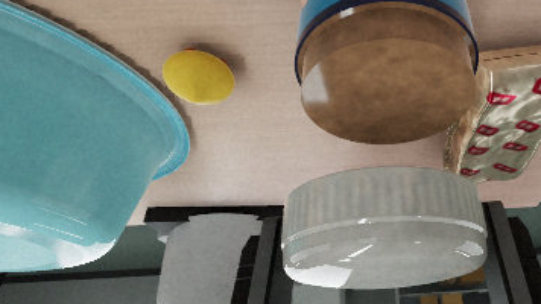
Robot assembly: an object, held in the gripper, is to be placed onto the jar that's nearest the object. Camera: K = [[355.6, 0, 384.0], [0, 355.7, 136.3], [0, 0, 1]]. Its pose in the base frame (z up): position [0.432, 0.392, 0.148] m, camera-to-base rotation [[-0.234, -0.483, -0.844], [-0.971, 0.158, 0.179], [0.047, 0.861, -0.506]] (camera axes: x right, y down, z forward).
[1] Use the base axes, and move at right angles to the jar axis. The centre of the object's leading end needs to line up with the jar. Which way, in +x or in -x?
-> +x
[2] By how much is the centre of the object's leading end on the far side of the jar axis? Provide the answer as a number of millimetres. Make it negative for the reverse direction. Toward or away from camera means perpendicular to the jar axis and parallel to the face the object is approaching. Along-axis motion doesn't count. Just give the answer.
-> +21.8
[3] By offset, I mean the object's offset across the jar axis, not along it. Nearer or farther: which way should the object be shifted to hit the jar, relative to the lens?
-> Nearer
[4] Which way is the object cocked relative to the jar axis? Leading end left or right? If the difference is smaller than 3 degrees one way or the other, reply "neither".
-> neither
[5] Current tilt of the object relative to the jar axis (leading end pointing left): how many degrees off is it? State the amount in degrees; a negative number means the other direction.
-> +1
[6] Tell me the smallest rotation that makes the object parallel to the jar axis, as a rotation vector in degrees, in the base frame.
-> [0, 1, 0]
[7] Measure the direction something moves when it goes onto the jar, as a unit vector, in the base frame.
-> [0.00, 0.00, -1.00]
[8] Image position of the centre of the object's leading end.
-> x=382, y=205
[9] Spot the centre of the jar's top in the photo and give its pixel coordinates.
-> x=388, y=102
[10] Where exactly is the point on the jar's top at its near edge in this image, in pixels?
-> x=386, y=37
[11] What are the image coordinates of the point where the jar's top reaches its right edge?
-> x=475, y=97
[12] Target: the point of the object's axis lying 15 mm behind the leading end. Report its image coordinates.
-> x=385, y=246
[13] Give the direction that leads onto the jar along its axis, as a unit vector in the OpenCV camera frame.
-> [-0.05, -0.86, 0.51]
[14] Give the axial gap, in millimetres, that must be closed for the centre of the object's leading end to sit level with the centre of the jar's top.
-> 30.5 mm
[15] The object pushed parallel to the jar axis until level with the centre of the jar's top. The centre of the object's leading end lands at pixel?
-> x=379, y=134
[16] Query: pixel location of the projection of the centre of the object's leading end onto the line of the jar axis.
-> x=393, y=181
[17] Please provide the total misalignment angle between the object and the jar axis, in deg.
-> 1
